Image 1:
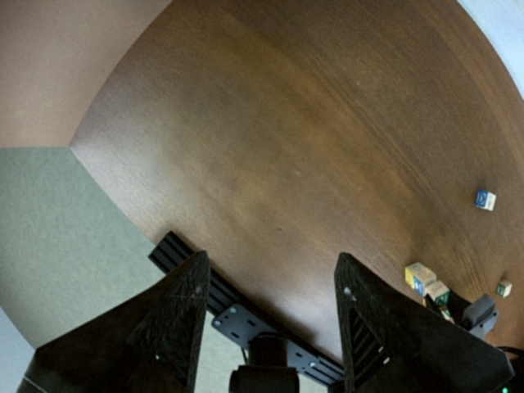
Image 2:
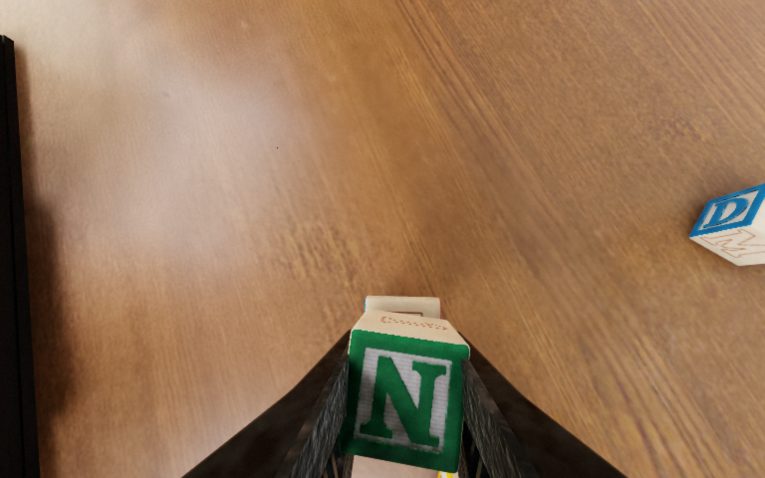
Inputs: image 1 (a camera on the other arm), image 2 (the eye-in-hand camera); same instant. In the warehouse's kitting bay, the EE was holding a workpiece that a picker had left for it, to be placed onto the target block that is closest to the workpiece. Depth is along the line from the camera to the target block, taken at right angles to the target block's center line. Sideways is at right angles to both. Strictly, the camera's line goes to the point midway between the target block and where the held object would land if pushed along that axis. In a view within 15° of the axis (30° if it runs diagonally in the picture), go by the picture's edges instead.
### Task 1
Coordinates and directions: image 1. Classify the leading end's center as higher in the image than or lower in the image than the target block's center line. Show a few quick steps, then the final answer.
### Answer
Leading end at (431, 290), target block at (429, 286)
Gap along the axis ≈ 4.6 mm
Pushed straight on, it lands at (430, 288)
Its miss has a component of 1.9 px toward the bottom of the picture
Scale that way ≈ 0.63 px/mm
Offset = 1.9 / 0.63 = 3.0 mm
=> Lower
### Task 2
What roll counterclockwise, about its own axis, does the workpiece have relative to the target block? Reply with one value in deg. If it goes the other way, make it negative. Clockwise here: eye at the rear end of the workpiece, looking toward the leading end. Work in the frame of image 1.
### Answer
-6
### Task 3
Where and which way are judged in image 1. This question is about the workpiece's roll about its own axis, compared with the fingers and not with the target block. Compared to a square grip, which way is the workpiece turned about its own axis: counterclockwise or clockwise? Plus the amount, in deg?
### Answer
Clockwise, 7°
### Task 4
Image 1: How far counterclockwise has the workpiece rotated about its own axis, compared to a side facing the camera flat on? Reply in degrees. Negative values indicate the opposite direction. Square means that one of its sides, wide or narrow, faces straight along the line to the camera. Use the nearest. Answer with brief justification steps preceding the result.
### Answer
Across its leading end, its midline runs from (424, 293) to (438, 286)
Square to the camera, that would run from (424, 297) to (438, 283)
So it's rolled about 34° clockwise
=> -34
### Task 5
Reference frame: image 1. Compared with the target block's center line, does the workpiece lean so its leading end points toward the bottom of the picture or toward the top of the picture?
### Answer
Up
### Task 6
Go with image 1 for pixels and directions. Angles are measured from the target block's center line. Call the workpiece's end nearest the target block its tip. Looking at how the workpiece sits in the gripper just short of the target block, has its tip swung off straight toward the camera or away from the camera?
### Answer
Its tip has swung 6° toward the camera.
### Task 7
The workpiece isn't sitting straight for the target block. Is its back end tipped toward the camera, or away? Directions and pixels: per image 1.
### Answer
Away
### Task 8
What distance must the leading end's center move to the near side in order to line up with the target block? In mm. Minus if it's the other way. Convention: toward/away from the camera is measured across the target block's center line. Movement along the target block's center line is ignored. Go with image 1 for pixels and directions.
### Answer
5.0
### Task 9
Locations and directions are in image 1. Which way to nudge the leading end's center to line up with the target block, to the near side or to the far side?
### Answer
Near side
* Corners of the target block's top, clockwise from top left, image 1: (421, 283), (436, 274), (437, 288), (422, 297)
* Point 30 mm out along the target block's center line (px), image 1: (439, 295)
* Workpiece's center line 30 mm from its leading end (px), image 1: (441, 301)
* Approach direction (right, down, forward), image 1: [0.04, -0.16, 0.99]
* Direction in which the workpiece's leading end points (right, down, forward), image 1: [-0.01, -0.27, 0.96]
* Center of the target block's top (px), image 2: (402, 337)
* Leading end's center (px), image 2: (402, 356)
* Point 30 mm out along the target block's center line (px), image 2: (403, 354)
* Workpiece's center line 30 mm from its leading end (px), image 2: (402, 399)
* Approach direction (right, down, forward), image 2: [0.07, 0.22, 0.97]
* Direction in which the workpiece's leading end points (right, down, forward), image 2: [0.07, 0.10, 0.99]
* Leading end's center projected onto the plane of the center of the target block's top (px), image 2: (402, 353)
